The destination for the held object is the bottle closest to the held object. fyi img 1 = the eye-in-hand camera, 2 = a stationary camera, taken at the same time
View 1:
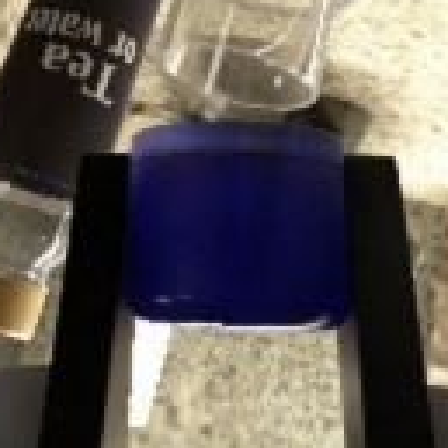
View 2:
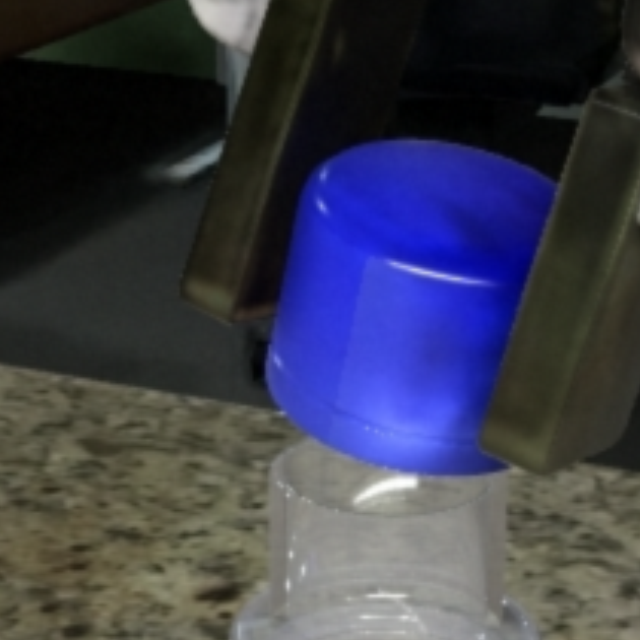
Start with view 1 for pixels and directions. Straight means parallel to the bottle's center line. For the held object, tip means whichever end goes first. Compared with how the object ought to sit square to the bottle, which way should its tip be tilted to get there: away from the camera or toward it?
Away from the camera
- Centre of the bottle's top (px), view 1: [234, 77]
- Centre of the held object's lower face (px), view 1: [237, 142]
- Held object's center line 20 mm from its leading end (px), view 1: [236, 297]
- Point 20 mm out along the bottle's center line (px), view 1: [201, 211]
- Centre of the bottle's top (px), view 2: [388, 472]
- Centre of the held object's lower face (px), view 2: [411, 394]
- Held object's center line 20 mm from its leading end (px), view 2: [447, 225]
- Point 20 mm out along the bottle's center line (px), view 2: [391, 293]
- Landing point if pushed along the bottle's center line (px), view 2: [409, 478]
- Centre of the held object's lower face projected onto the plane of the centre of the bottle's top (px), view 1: [251, 81]
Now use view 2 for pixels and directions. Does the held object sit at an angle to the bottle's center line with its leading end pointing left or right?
Left
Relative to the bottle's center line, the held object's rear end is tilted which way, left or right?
Right
